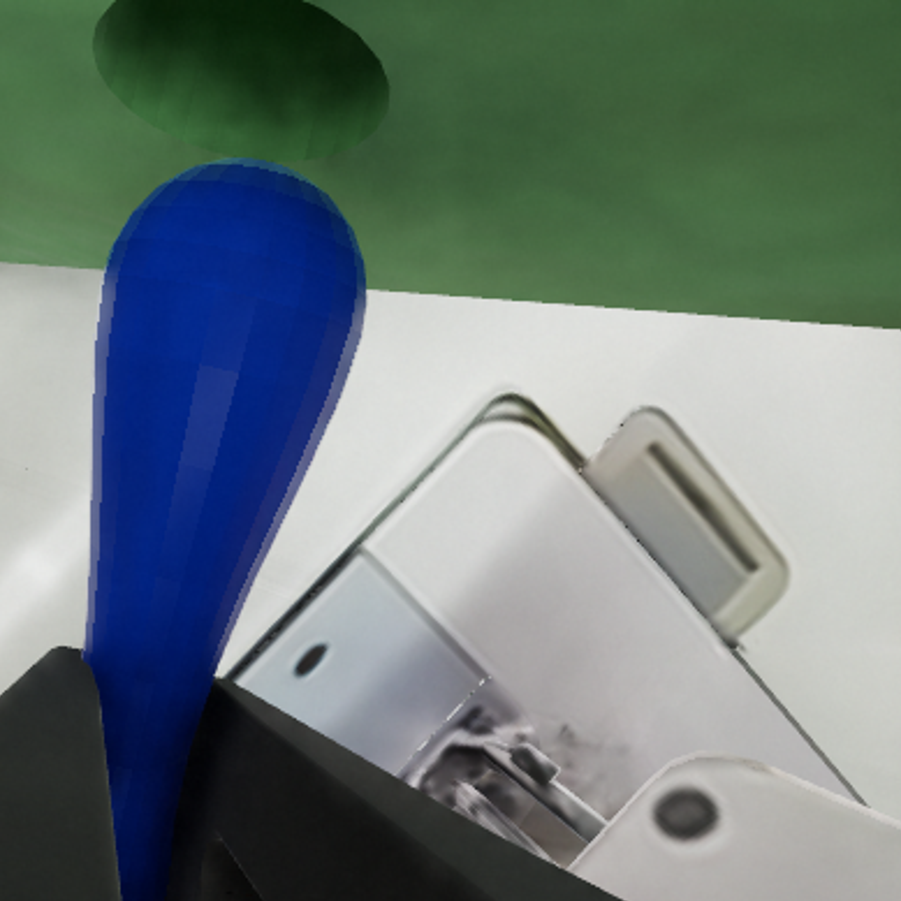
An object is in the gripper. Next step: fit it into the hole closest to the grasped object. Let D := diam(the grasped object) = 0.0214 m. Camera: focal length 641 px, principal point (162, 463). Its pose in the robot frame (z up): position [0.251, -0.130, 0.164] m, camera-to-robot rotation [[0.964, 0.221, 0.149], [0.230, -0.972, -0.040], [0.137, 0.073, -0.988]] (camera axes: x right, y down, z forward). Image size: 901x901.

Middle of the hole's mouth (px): (237, 89)
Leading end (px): (263, 168)
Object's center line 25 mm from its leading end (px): (191, 471)
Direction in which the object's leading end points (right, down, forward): [0.22, -0.97, -0.14]
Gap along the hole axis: 5.6 mm
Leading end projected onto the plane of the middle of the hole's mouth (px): (280, 99)
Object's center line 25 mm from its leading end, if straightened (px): (191, 473)
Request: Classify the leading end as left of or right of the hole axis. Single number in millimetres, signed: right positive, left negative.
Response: 3.5
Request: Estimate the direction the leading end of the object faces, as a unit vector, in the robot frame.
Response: [-0.02, 1.00, 0.09]
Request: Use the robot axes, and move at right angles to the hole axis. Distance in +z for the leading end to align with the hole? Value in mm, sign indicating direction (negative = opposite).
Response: -0.6
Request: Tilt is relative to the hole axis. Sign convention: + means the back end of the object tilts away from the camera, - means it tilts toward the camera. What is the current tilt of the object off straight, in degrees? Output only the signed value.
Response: +6
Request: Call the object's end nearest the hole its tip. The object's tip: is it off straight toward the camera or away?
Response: Toward, by 6°.
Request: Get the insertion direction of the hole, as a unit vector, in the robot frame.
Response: [0.00, 1.00, 0.00]
